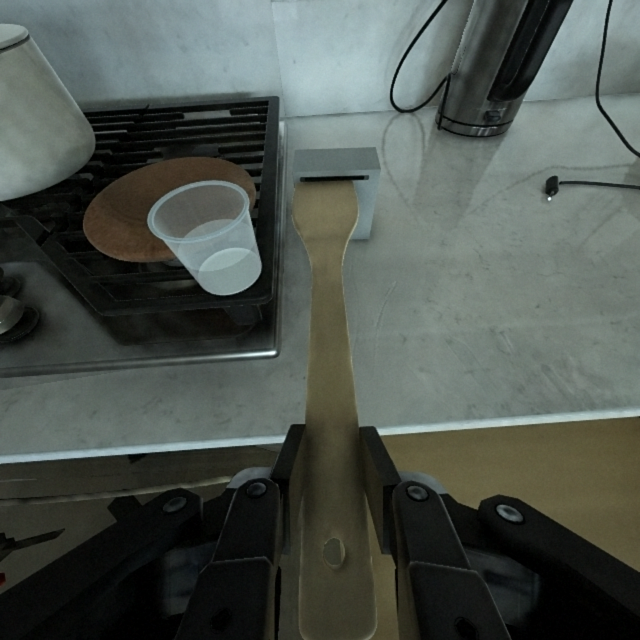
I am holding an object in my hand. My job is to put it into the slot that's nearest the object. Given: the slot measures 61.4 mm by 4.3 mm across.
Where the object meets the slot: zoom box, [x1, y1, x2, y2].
[140, 130, 430, 420]
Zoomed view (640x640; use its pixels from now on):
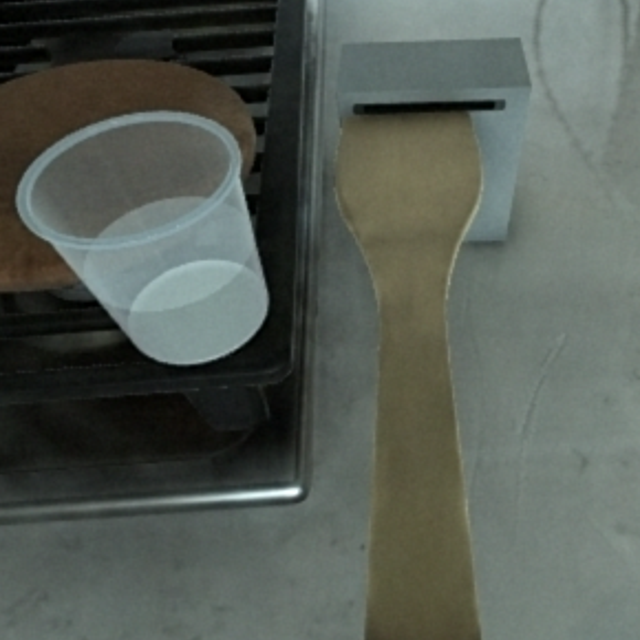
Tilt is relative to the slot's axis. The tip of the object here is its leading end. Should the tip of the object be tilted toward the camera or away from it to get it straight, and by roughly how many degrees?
Toward the camera, 4°
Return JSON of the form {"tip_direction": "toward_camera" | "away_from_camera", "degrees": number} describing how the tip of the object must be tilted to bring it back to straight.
{"tip_direction": "toward_camera", "degrees": 4}
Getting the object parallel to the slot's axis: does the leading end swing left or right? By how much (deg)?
right, 1°
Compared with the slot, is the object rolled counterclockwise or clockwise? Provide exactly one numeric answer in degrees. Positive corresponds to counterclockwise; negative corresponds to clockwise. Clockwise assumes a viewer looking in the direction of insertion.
1
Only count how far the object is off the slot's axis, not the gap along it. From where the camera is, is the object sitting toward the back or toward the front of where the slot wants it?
back
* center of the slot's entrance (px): [428, 107]
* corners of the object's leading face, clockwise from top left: [347, 115], [464, 109], [464, 116], [348, 121]
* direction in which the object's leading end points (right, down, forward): [-0.01, -0.81, 0.59]
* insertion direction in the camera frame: [0.01, -0.85, 0.53]
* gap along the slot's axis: 0.6 mm
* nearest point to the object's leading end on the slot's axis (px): [428, 107]
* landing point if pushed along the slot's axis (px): [406, 114]
